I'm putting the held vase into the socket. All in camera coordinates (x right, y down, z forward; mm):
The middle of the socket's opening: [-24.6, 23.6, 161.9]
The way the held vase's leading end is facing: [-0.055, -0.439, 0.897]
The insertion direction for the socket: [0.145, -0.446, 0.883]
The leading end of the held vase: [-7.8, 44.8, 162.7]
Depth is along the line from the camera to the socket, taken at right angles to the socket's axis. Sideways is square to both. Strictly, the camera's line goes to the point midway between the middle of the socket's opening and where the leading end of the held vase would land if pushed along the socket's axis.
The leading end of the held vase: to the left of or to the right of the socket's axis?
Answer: right
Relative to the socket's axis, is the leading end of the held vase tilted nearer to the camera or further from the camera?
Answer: further
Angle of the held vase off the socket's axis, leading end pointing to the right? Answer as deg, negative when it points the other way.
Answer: -11
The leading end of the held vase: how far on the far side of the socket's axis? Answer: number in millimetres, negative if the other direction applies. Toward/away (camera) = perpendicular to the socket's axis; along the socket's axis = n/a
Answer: +12.6
